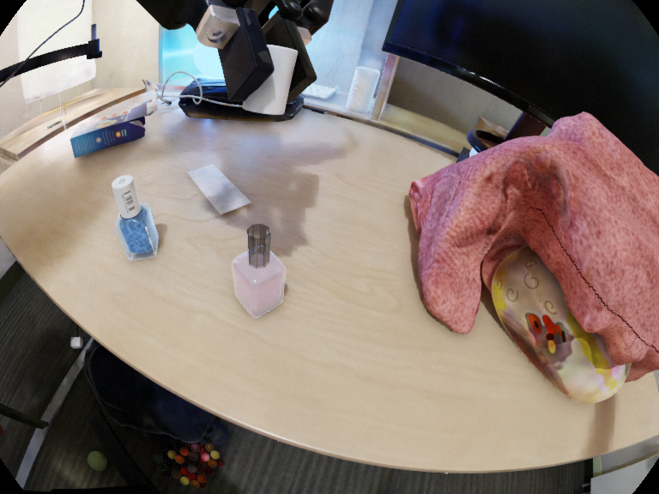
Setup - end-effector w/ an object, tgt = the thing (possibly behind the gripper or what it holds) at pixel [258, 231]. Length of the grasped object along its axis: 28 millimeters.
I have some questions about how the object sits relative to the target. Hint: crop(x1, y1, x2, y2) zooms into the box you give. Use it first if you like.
crop(90, 0, 430, 340)
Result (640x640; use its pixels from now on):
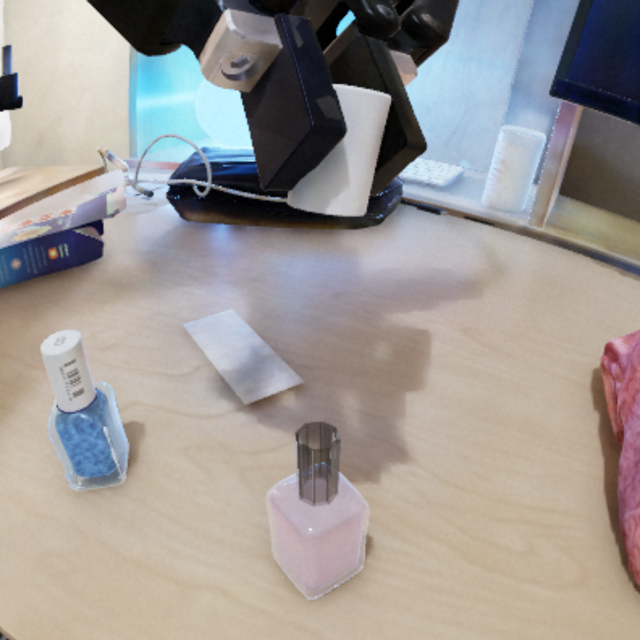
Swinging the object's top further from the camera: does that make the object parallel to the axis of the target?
No
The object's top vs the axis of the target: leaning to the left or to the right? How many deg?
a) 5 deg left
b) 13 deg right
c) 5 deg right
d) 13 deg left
c
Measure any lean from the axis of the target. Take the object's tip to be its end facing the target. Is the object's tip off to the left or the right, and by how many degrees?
The left, 5°
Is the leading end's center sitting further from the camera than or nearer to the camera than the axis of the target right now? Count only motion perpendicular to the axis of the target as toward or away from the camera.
Further
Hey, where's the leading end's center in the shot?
(326, 207)
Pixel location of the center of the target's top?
(317, 436)
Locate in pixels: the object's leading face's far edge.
(326, 201)
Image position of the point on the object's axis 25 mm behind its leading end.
(349, 99)
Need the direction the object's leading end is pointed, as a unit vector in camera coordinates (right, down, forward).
[-0.25, 0.78, 0.57]
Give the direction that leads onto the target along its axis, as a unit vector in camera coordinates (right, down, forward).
[-0.19, 0.70, 0.69]
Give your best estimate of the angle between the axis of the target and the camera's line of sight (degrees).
47 deg
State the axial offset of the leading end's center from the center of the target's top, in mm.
65.1 mm
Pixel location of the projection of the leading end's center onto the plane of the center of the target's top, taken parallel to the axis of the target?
(314, 426)
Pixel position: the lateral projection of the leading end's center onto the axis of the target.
(329, 213)
